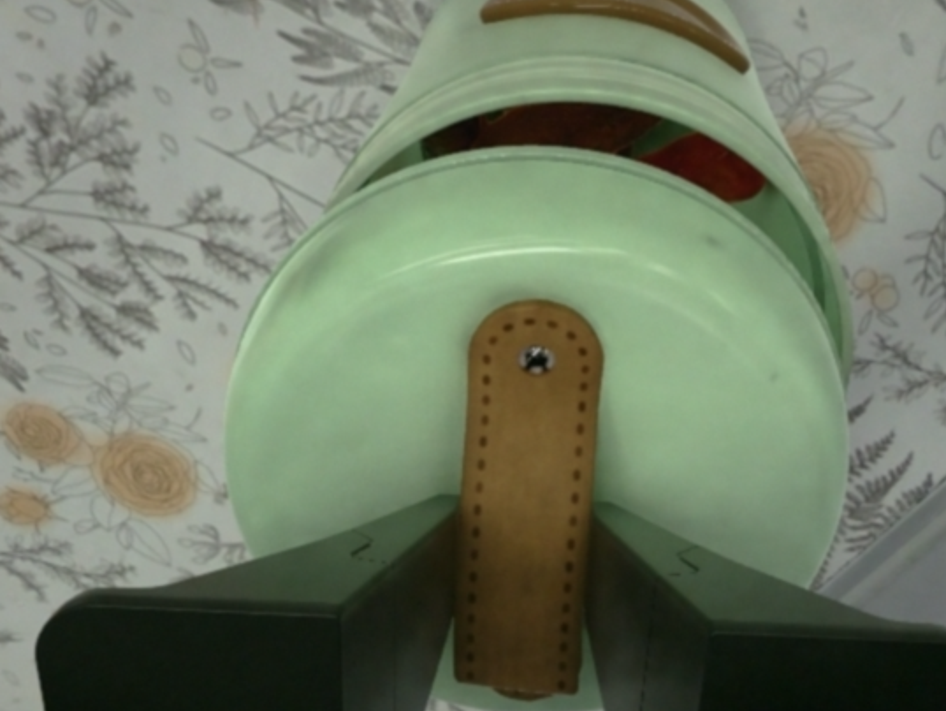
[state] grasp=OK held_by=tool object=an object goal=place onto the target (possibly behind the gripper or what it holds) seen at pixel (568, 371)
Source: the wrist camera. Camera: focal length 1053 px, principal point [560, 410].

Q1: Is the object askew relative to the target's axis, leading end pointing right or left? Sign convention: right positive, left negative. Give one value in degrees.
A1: -1

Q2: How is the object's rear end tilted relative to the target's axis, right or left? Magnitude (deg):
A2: right, 1 degree

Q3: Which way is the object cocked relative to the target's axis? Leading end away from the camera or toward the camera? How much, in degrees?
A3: toward, 1 degree

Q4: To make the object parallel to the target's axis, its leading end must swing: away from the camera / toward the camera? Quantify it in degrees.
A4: away, 1 degree
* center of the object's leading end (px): [538, 435]
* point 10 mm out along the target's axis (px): [567, 400]
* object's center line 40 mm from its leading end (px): [527, 584]
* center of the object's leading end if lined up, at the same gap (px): [567, 387]
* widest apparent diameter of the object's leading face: 607 px
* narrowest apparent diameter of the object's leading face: 499 px
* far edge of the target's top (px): [550, 584]
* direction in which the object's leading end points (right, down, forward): [0.02, -0.55, 0.83]
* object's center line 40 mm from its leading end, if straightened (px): [524, 579]
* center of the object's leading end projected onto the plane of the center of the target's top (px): [539, 419]
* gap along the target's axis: 5.6 mm

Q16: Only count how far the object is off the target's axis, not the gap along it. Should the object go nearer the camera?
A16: Yes

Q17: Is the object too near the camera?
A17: No
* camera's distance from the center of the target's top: 19.6 cm
